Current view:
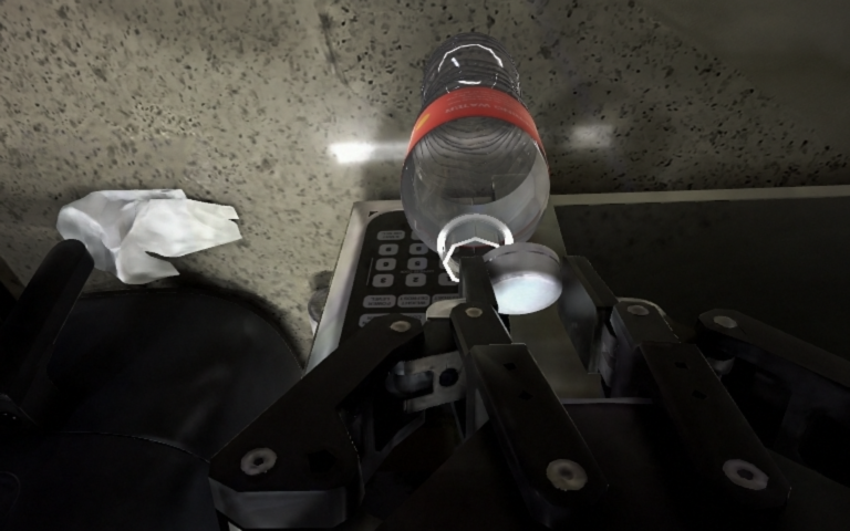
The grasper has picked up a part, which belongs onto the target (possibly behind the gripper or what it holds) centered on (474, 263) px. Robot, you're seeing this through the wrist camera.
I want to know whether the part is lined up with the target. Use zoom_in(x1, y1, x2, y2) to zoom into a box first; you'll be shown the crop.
zoom_in(400, 140, 660, 400)
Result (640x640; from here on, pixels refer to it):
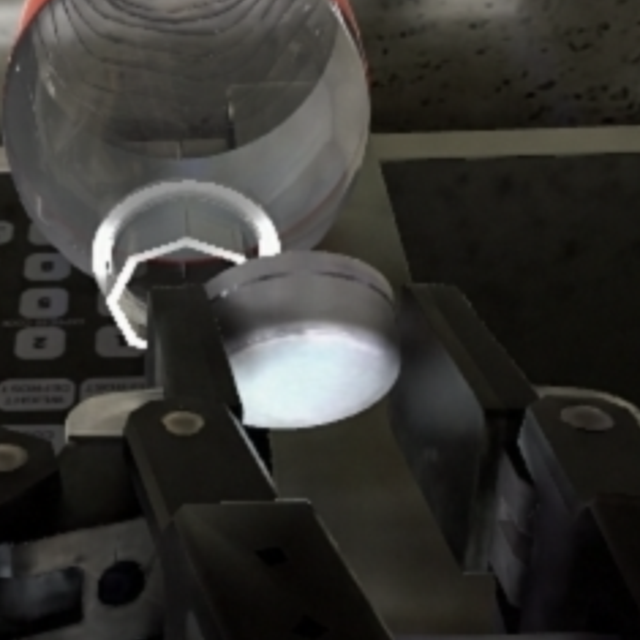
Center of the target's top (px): (185, 301)
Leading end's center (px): (288, 309)
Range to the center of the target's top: 18.7 cm
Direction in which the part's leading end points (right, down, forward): [-0.02, -0.83, 0.56]
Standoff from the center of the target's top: 10.0 mm
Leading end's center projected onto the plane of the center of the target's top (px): (282, 265)
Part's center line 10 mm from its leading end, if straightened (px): (295, 357)
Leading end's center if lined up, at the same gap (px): (187, 345)

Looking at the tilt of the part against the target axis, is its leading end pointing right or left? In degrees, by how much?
Left, 1.4 deg

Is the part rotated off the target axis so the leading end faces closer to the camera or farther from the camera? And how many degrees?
Closer, 17.5 deg

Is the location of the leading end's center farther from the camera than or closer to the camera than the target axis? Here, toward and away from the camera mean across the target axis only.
Closer
